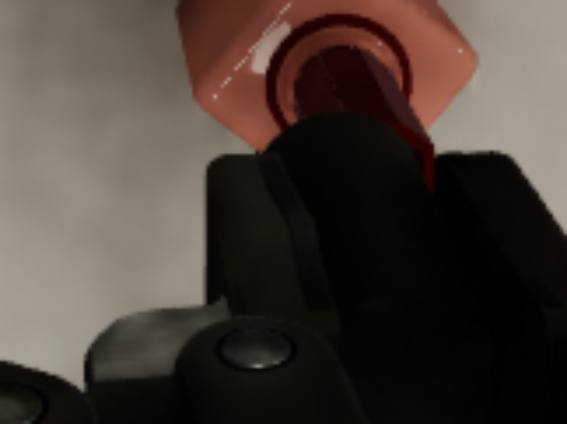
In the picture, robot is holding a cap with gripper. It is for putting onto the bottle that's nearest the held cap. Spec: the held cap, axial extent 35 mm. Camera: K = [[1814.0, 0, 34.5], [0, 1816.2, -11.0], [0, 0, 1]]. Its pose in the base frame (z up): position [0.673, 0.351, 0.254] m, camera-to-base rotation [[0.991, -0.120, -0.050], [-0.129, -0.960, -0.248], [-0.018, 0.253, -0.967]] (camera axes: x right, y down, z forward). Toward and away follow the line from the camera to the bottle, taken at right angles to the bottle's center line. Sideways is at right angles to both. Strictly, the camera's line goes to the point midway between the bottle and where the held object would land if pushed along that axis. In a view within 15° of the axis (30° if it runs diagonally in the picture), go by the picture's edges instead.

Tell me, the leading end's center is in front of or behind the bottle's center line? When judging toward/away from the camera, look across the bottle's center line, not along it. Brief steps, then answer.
Leading end at [334, 185], bottle at [381, 176]
Gap along the axis ≈ 12.4 mm
Pushed straight on, it lands at [318, 144]
Its miss has a component of 53.6 px toward the viewer
Scale that way ≈ 8.79 px/mm
Offset = 53.6 / 8.79 = 6.1 mm
Answer: in front

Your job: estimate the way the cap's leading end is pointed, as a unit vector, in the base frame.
[0.00, 0.12, -0.99]

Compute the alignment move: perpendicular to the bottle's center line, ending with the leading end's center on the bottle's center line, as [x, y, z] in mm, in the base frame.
[6.4, -4.4, 0.0]

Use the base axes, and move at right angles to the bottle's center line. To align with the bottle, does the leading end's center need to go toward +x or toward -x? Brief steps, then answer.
Move to the right ≈ 4.8 mm, along [0.96, 0.29, 0.00]
Move away from the viewer ≈ 6.1 mm, along [0.29, -0.96, 0.00]
x: 4.8 × 0.96 + 6.1 × 0.29 = 6.4 mm
Answer: +x

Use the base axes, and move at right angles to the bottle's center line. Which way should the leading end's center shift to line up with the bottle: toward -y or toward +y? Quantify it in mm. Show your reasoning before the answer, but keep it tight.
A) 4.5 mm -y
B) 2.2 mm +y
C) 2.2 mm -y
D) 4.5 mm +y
Move to the right ≈ 4.8 mm, along [0.96, 0.29, 0.00]
Move away from the viewer ≈ 6.1 mm, along [0.29, -0.96, 0.00]
y: 4.8 × 0.29 + 6.1 × -0.96 = -4.5 mm
Answer: A

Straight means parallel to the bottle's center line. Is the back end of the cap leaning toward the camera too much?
No

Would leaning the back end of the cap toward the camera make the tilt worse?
No

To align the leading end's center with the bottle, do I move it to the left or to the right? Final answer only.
right

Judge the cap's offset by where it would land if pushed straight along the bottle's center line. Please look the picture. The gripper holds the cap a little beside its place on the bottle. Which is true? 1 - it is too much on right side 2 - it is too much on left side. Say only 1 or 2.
2

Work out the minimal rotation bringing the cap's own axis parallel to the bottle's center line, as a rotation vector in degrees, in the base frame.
[-7, 0, 0]

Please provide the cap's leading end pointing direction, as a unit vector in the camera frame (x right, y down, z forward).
[0.00, -0.37, 0.93]
